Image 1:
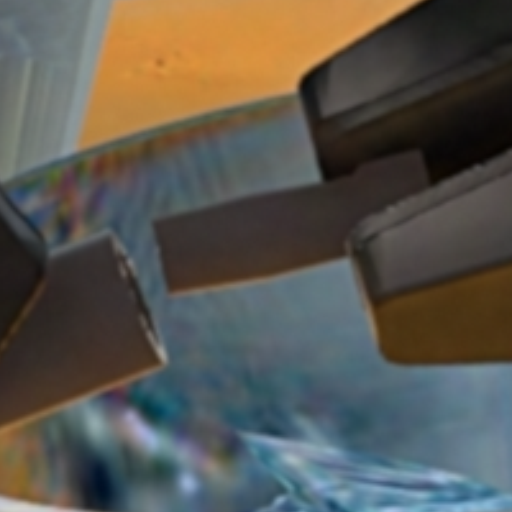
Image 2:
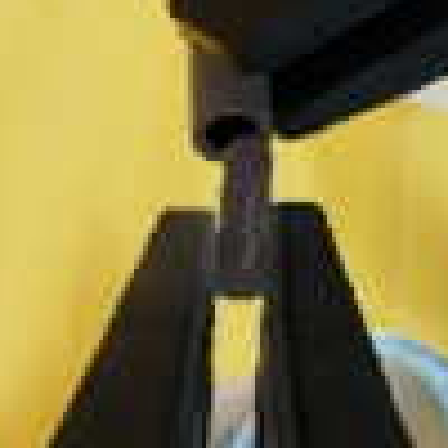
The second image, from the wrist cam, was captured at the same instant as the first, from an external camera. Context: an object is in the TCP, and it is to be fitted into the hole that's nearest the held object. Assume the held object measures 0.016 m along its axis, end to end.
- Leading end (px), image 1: [159, 258]
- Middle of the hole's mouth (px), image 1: [137, 297]
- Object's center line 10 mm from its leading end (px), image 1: [328, 221]
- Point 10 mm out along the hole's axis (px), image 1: [299, 235]
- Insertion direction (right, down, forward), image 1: [-0.93, 0.36, -0.01]
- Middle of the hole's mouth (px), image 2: [232, 136]
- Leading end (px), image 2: [250, 149]
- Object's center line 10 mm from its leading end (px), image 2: [242, 231]
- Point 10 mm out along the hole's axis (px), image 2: [235, 208]
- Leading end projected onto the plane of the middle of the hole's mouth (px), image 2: [249, 136]
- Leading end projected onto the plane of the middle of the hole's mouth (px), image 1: [127, 270]
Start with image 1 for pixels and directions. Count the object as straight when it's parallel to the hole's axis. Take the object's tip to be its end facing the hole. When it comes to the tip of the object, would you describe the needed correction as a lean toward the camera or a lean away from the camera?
Away
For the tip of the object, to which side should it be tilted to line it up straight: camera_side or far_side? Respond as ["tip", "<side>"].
["tip", "far_side"]
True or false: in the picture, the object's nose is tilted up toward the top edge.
True
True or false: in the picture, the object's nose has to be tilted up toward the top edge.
False
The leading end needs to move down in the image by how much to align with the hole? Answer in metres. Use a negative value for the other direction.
0.0017
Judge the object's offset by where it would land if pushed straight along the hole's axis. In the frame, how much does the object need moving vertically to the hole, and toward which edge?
1.7 mm, toward the bottom edge
